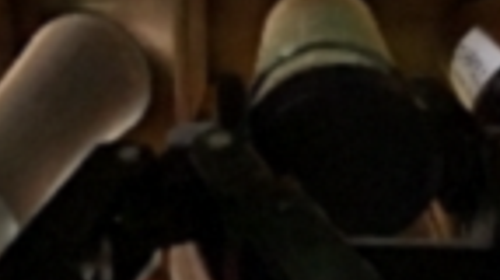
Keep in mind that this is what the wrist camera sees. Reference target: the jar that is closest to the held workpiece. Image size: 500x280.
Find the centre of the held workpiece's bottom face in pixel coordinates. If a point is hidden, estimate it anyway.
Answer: (332, 150)
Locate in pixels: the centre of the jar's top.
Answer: (328, 135)
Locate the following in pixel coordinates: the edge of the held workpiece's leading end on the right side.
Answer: (430, 134)
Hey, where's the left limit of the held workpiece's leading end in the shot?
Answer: (237, 164)
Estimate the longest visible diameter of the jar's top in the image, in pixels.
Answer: 163
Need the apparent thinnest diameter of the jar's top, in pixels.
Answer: 143
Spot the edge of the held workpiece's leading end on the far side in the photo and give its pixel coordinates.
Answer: (338, 224)
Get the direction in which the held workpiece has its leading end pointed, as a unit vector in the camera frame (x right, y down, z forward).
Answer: [0.01, -0.46, 0.89]
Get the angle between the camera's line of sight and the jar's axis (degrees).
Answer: 25
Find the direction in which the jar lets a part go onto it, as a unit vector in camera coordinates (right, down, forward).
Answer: [0.17, -0.36, 0.92]
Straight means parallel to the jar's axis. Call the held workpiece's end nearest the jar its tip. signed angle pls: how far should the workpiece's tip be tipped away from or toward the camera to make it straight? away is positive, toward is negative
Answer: +7°
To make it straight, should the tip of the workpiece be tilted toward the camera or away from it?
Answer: The tip should be tilted 7° away from the camera.
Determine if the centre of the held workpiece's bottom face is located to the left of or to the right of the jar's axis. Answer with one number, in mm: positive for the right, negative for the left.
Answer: 0.6
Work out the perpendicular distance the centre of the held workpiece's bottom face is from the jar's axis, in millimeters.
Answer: 0.7
